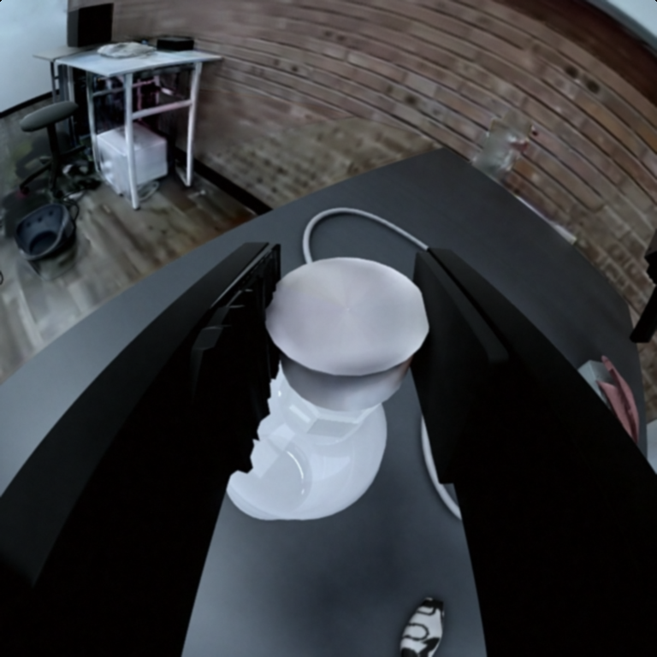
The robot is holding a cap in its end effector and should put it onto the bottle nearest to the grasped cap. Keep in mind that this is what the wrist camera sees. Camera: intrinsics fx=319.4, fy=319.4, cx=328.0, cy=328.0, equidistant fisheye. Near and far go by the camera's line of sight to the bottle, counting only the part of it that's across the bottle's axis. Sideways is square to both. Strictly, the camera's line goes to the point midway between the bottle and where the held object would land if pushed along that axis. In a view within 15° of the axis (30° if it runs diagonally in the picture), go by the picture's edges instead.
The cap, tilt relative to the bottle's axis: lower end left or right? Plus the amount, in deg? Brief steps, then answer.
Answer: Lower end at [344, 354]
10 mm back along its center line: [346, 327]
If it were straight, that would be at [358, 332]
The difference has a component of 13.2 px left
At about 4.52 px/mm, that's 13.2 / 4.52 = 2.9 mm
Its rear end leans asin(2.9 / 10) = 17° that way, so its lower end points right
=> Right, 17°
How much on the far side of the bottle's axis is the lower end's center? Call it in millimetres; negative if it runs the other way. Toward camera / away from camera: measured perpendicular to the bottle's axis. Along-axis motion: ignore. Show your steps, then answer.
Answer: Lower end at [344, 354], bottle at [339, 375]
Gap along the axis ≈ 5.7 mm
Pushed straight on, it lands at [338, 365]
Its miss has a component of 8.0 px away from the camera
Scale that way ≈ 3.27 px/mm
Offset = 8.0 / 3.27 = 2.4 mm
=> 2.4
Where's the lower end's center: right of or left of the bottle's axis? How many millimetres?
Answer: Left, 1.8 mm
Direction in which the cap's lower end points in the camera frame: [0.00, 0.67, 0.74]
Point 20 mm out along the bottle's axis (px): [368, 333]
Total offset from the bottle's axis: 3.1 mm
